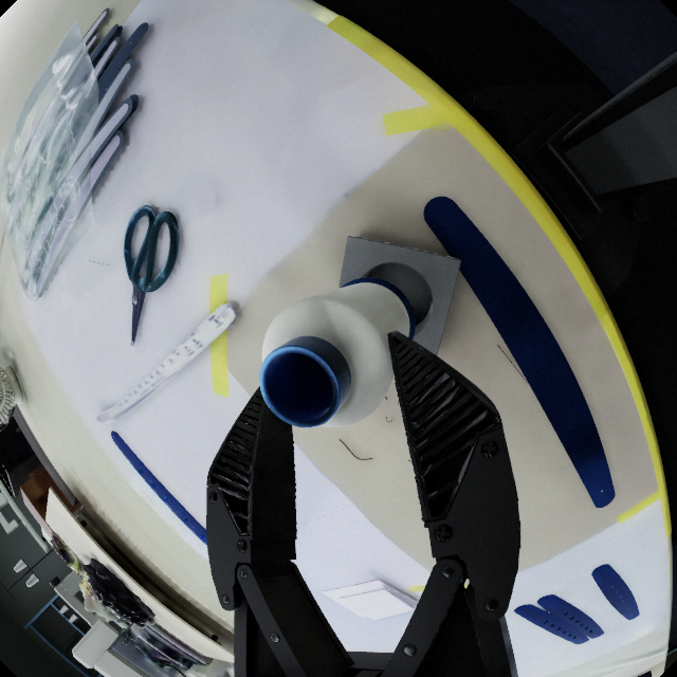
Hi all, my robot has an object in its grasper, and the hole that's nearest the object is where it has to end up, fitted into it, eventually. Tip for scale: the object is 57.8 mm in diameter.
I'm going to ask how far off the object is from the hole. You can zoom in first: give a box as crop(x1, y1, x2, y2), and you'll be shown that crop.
crop(190, 170, 480, 460)
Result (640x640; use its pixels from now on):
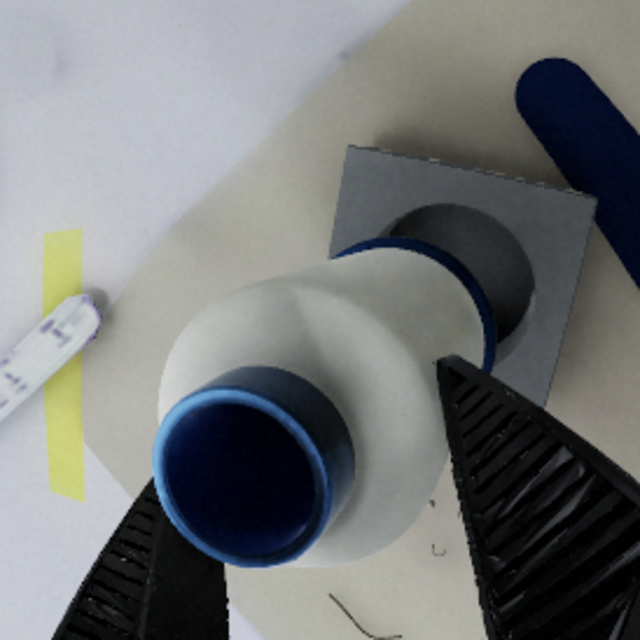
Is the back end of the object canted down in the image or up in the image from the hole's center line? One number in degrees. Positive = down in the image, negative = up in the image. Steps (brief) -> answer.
Leading end at [396, 337]
50 mm back along its center line: [349, 379]
If it were straight, that would be at [358, 390]
The difference has a component of 9.8 px up in the image
At about 4.31 px/mm, that's 9.8 / 4.31 = 2.3 mm
Its back end leans asin(2.3 / 50) = 3° that way, so its leading end points down in the image
Answer: -3
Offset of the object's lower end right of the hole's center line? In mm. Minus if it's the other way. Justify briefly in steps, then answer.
Leading end at [396, 337], hole at [446, 293]
Gap along the axis ≈ 34.7 mm
Pushed straight in, it lands at [413, 312]
Its miss has a component of 32.0 px left
Scale that way ≈ 2.99 px/mm
Offset = 32.0 / 2.99 = 10.7 mm
Answer: -10.7
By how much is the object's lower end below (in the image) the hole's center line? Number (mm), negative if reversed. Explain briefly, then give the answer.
Leading end at [396, 337], hole at [446, 293]
Gap along the axis ≈ 34.7 mm
Pushed straight in, it lands at [413, 312]
Its miss has a component of 21.5 px down in the image
Scale that way ≈ 2.96 px/mm
Offset = 21.5 / 2.96 = 7.3 mm
Answer: 7.3
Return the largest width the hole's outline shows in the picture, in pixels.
178
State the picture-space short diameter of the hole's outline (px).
172
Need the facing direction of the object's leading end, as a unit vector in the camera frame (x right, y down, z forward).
[0.30, -0.23, 0.93]
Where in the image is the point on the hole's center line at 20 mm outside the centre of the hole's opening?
[439, 304]
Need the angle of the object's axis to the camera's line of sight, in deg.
16
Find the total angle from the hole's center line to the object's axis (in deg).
3
